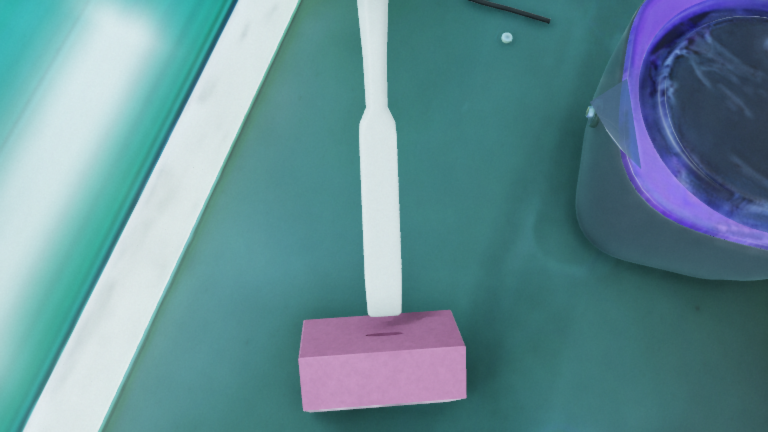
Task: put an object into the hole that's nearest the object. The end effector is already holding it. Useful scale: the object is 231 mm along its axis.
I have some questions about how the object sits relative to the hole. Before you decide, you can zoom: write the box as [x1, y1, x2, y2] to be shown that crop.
[310, 210, 500, 400]
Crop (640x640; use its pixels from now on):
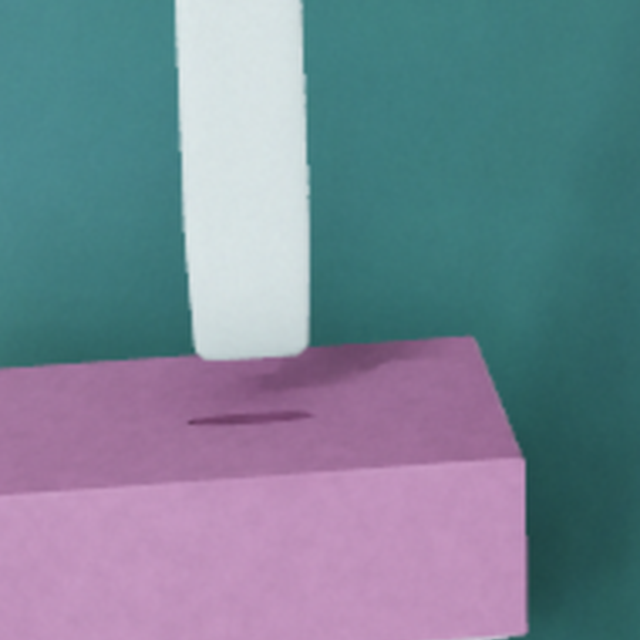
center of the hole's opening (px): [251, 418]
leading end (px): [252, 357]
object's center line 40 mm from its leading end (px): [241, 101]
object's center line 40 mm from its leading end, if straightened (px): [239, 99]

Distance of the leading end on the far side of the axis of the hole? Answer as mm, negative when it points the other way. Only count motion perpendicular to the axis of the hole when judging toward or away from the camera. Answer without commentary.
6.7

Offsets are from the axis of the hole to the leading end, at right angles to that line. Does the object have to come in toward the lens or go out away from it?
in
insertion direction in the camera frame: [0.05, 0.96, 0.28]
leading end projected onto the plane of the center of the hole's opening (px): [254, 397]
